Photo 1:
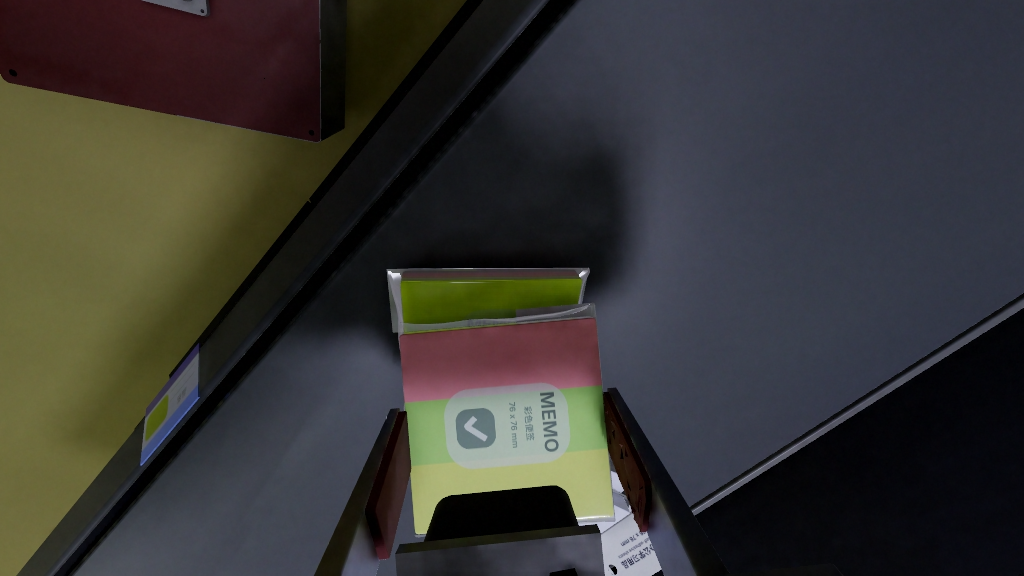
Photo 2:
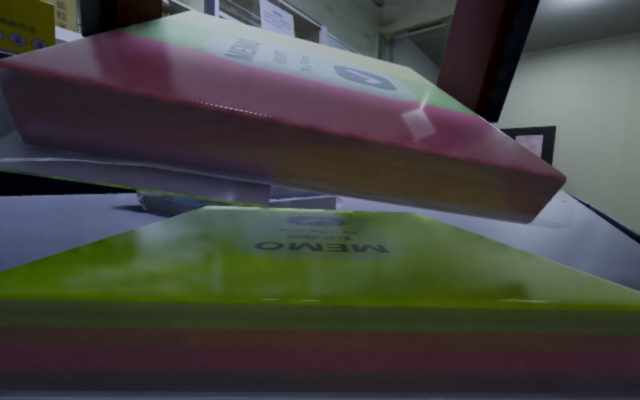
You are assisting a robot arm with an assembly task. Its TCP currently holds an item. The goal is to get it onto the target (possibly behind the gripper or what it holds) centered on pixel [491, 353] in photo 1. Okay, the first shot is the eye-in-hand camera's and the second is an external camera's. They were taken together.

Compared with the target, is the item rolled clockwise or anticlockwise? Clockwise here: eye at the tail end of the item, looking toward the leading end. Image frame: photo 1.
Anticlockwise

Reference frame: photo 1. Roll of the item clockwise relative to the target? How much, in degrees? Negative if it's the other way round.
-7

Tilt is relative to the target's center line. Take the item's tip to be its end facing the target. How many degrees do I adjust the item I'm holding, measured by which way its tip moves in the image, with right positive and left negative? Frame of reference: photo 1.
-5°

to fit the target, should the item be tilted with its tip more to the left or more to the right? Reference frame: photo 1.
left

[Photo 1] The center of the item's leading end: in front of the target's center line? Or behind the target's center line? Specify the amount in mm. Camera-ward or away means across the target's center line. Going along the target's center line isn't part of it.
11.0 mm behind

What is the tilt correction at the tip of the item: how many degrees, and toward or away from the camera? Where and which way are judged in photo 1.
32° toward the camera

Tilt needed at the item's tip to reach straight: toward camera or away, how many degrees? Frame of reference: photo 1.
Toward, 32°

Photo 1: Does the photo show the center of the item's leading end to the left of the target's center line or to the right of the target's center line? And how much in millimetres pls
1.8 mm right

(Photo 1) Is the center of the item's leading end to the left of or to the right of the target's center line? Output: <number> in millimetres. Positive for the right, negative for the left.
1.8
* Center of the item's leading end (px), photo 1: (508, 418)
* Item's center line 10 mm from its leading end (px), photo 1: (507, 427)
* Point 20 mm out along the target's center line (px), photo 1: (496, 383)
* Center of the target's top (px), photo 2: (318, 228)
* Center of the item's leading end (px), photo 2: (305, 106)
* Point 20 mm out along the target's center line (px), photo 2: (321, 141)
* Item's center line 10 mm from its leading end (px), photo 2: (314, 65)
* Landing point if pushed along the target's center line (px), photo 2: (301, 221)
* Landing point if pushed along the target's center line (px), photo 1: (498, 369)

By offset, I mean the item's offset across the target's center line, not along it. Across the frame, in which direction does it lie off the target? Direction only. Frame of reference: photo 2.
left

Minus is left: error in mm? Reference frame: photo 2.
-4.1 mm
